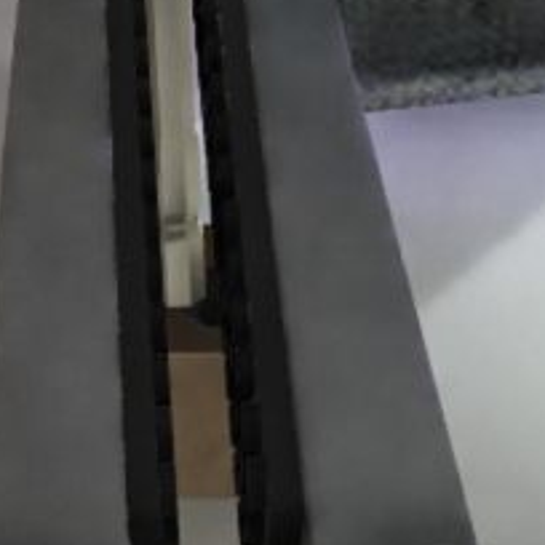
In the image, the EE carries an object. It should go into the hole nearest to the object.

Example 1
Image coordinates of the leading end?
(179,292)
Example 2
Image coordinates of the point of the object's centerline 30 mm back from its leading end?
(166,46)
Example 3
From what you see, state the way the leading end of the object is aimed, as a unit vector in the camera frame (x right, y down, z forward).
[0.05, 0.86, 0.51]
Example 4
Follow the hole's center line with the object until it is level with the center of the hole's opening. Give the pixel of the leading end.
(178,297)
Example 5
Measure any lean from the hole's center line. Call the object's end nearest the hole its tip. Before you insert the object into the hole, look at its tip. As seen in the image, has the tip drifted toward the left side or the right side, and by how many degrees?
The right side, 5.7 degrees
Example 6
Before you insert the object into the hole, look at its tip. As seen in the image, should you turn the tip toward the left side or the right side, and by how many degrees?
The left side, 5.7 degrees
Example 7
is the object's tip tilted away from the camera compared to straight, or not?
no
